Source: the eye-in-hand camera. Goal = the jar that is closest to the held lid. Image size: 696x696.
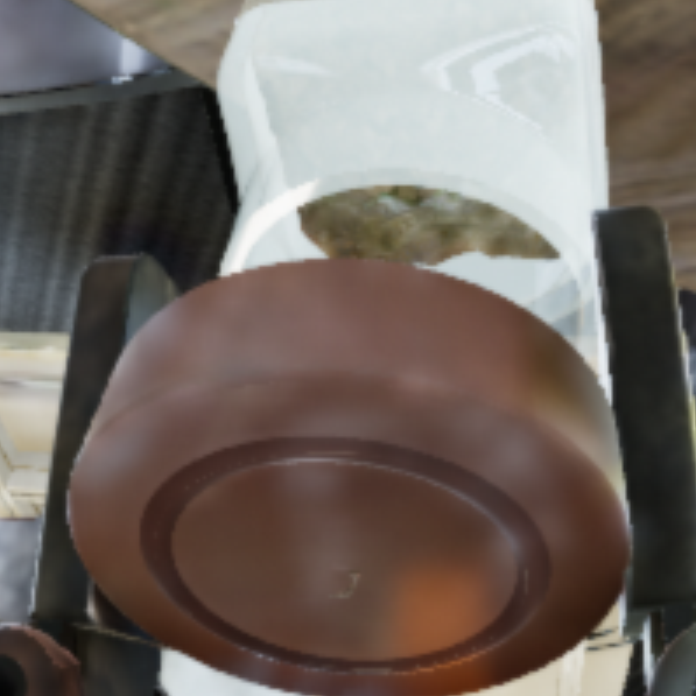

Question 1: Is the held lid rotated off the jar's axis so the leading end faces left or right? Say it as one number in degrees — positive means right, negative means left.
-1

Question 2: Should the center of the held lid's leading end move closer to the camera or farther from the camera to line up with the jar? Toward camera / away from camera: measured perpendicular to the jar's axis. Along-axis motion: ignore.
Farther

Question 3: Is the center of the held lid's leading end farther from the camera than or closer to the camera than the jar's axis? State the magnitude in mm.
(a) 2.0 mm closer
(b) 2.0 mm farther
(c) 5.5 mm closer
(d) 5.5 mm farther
a

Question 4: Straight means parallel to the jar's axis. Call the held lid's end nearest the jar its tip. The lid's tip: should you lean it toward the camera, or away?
toward

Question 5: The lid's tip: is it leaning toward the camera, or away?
away

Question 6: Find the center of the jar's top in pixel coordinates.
(408, 319)

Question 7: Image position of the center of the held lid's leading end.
(357, 458)

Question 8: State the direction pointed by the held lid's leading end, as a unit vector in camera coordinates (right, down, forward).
[0.10, -0.55, 0.83]

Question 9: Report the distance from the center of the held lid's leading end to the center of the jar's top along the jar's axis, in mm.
18.9 mm

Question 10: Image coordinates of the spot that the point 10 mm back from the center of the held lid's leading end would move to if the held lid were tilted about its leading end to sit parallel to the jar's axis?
(342, 558)
